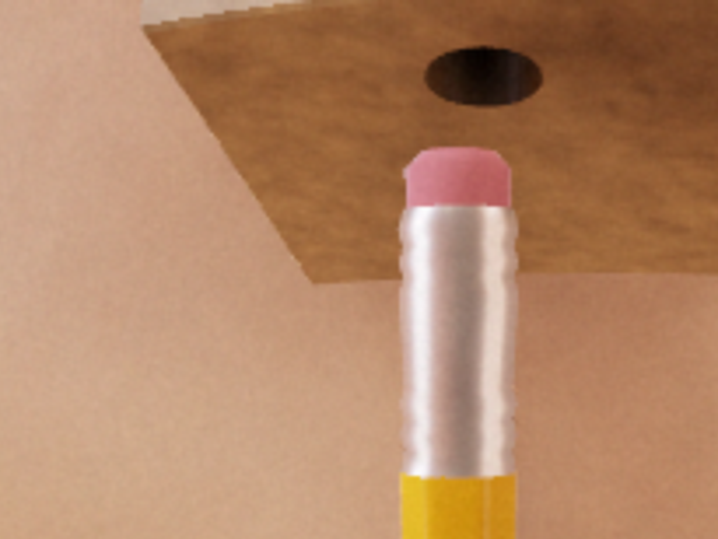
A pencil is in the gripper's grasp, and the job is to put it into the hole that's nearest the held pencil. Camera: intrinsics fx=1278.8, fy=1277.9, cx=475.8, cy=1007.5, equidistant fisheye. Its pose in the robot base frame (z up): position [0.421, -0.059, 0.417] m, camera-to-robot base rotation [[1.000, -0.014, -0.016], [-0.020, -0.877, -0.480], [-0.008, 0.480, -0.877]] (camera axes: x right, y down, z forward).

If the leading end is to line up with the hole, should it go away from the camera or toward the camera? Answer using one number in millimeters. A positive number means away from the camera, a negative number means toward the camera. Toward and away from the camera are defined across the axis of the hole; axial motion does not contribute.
5.4

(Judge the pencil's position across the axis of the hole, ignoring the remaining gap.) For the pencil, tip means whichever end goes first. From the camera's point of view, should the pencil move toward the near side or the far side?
Toward the far side.

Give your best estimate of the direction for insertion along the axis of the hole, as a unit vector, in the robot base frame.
[0.03, 0.94, -0.35]

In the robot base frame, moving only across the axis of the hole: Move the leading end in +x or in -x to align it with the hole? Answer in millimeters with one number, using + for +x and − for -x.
1.4

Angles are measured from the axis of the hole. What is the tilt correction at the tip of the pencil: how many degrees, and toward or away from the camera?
23° away from the camera

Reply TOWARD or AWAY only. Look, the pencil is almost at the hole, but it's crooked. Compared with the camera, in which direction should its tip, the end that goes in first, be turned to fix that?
AWAY

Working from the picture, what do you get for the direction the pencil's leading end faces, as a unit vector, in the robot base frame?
[0.02, 1.00, 0.04]

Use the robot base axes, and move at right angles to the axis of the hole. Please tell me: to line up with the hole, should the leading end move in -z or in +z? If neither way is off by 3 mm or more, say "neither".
-z
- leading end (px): [458, 152]
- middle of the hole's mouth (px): [483, 78]
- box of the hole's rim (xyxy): [424, 46, 543, 107]
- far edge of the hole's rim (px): [482, 107]
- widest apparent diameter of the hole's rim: 119 px
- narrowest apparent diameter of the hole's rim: 60 px
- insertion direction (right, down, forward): [0.02, -0.99, -0.14]
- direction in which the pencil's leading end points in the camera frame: [0.00, -0.86, -0.52]
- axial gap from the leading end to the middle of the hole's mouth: 9.8 mm
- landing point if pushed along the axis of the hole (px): [461, 37]
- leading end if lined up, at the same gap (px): [481, 189]
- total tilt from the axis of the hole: 23°
